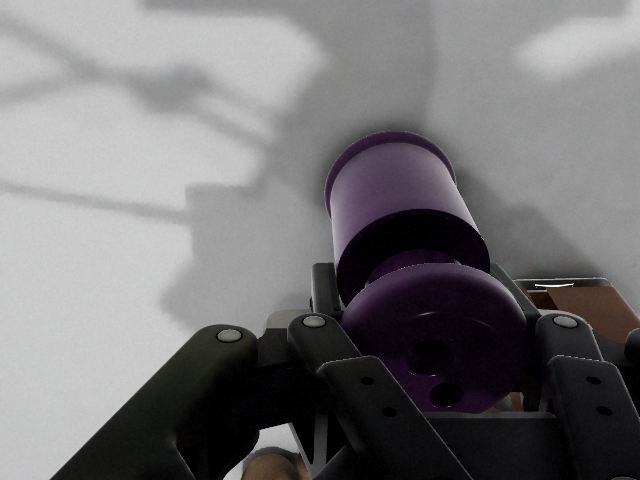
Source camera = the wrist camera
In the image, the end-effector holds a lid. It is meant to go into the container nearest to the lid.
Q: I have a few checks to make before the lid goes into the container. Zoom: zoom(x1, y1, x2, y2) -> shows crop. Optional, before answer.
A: zoom(290, 150, 540, 400)
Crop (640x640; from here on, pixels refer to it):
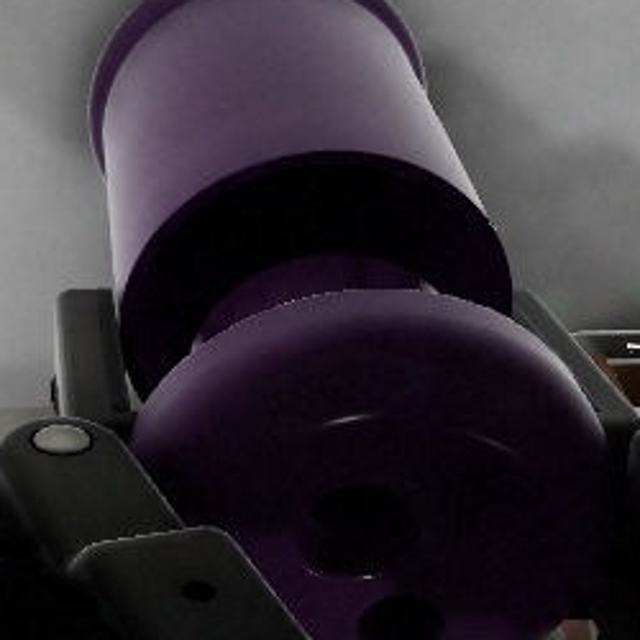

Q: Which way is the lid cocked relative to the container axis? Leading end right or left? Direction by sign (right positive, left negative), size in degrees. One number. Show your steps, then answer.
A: Leading end at (324, 367)
30 mm back along its center line: (377, 573)
If it were straight, that would be at (379, 568)
The difference has a component of 3.7 px left
At about 11.32 px/mm, that's 3.7 / 11.32 = 0.3 mm
Its tail end leans asin(0.3 / 30) = 1° that way, so its leading end points right
Final answer: 1

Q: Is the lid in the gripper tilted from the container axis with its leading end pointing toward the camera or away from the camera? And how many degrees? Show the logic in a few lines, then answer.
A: Leading end at (324, 367)
30 mm back along its center line: (377, 573)
If it were straight, that would be at (379, 568)
The difference has a component of 4.6 px away from the camera
At about 8.12 px/mm, that's 4.6 / 8.12 = 0.6 mm
Its tail end leans asin(0.6 / 30) = 1° that way, so its leading end points toward the camera
Final answer: 1 deg toward

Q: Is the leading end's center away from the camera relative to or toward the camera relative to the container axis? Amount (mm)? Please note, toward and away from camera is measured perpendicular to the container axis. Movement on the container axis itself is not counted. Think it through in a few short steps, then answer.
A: Leading end at (324, 367), container at (315, 324)
Gap along the axis ≈ 4.3 mm
Pushed straight in, it lands at (317, 343)
Its miss has a component of 19.4 px away from the camera
Scale that way ≈ 7.43 px/mm
Offset = 19.4 / 7.43 = 2.6 mm
Final answer: 2.6 mm away

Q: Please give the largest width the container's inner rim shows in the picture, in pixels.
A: 369

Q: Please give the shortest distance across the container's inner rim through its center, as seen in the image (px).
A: 296

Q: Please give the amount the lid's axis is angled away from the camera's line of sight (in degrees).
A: 39

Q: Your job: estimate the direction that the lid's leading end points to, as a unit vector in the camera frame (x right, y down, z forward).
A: [-0.02, -0.53, 0.84]

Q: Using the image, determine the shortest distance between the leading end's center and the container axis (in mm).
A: 2.6
